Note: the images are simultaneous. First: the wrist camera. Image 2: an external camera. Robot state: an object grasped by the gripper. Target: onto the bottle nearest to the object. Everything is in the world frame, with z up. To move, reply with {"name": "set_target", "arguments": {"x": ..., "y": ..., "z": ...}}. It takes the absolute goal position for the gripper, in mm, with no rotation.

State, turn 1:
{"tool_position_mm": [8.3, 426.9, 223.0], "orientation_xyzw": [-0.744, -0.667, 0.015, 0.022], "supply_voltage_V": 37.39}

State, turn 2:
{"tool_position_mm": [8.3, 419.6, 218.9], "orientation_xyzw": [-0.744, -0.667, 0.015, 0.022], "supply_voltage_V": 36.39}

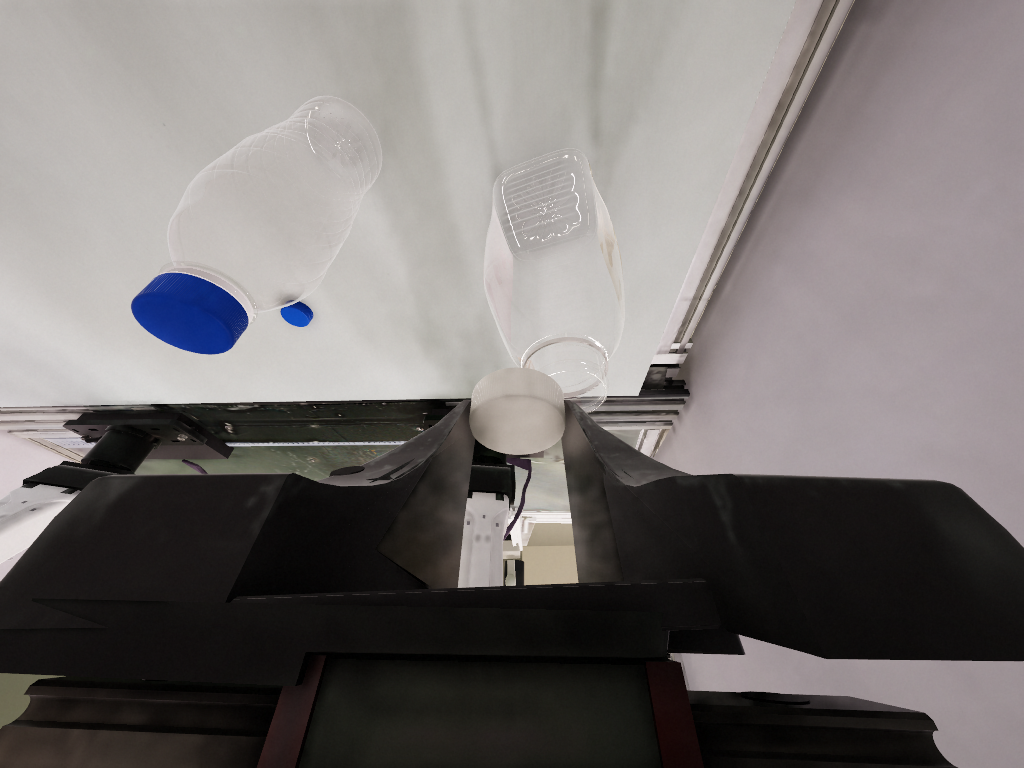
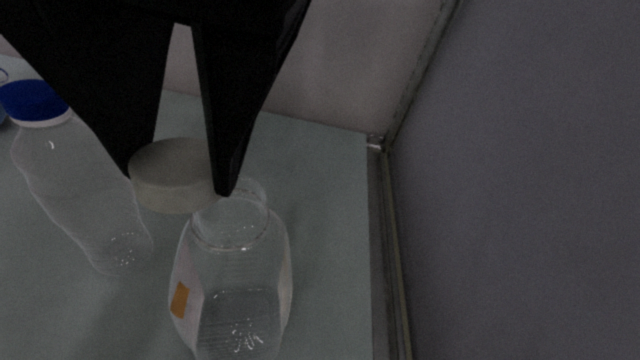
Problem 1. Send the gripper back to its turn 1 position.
{"name": "set_target", "arguments": {"x": 8.3, "y": 426.9, "z": 223.0}}
